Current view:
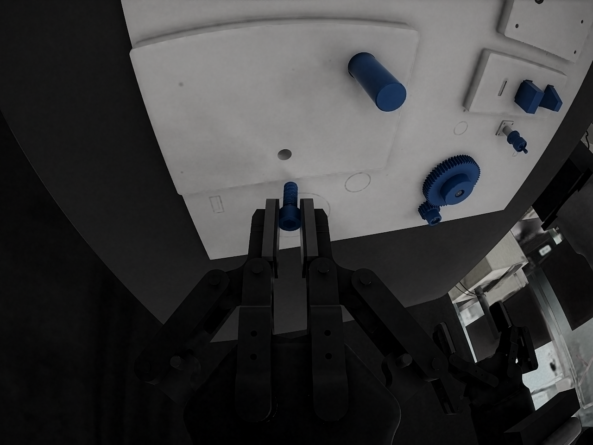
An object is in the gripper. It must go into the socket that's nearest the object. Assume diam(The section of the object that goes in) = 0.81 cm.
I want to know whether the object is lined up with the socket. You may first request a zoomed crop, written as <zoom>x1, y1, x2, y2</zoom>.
<zoom>240, 120, 340, 220</zoom>
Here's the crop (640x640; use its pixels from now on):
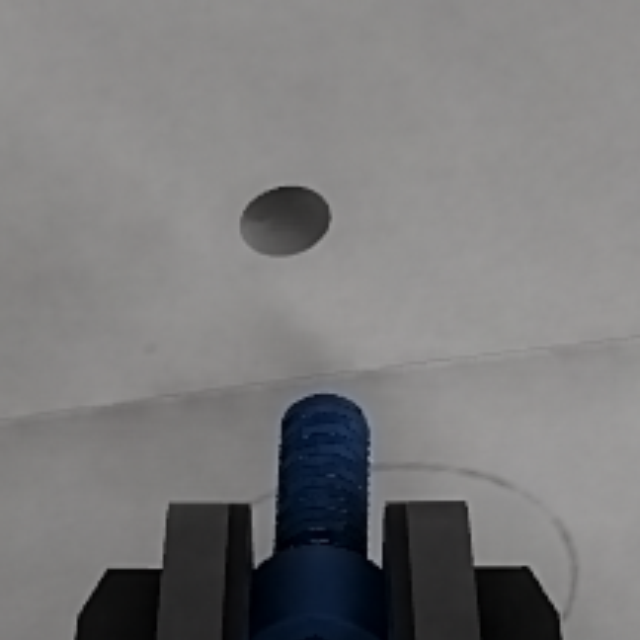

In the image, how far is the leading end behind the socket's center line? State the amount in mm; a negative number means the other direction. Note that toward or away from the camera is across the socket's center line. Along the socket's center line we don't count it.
4.1

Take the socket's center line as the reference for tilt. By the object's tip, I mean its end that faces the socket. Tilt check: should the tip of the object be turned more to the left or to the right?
left

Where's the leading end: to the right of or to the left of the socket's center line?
left

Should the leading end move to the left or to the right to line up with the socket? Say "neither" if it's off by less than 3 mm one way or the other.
neither

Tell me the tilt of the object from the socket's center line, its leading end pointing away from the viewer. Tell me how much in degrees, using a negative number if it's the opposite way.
4

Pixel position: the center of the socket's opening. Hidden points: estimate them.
(285, 222)

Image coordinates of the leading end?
(325, 425)

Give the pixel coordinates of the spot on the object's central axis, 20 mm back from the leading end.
(319, 590)

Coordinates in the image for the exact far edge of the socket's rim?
(293, 255)

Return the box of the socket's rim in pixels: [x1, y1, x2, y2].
[241, 187, 329, 257]

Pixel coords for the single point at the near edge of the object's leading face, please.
(317, 393)

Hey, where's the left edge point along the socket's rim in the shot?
(240, 234)

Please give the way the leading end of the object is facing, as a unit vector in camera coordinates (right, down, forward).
[0.01, -0.78, 0.62]

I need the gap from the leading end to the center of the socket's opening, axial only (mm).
24.4 mm

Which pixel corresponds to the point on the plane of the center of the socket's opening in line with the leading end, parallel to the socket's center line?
(282, 255)

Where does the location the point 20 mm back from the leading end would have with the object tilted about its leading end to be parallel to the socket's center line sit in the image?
(367, 592)

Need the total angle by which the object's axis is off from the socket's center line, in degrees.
12 degrees
